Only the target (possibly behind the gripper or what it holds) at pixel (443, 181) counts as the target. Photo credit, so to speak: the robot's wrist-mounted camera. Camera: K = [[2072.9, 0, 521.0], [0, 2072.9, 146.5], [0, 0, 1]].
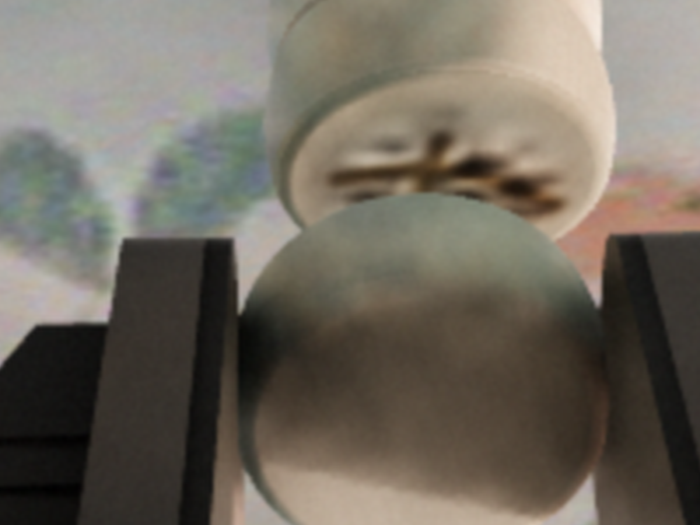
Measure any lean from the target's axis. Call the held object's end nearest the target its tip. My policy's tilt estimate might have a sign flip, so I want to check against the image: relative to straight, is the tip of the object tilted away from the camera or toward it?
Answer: The tip is tilted away from the camera.
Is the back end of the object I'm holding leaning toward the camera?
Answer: Yes.
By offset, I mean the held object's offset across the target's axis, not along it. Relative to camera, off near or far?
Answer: Far
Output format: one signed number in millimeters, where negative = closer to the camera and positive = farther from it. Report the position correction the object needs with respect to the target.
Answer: -1.9
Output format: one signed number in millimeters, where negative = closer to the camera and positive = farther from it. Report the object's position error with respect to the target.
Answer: 1.9
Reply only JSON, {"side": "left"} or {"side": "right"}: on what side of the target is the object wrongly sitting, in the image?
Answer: {"side": "left"}
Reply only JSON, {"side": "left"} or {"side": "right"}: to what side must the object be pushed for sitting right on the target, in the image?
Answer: {"side": "right"}
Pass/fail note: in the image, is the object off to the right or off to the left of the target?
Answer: Off to the left
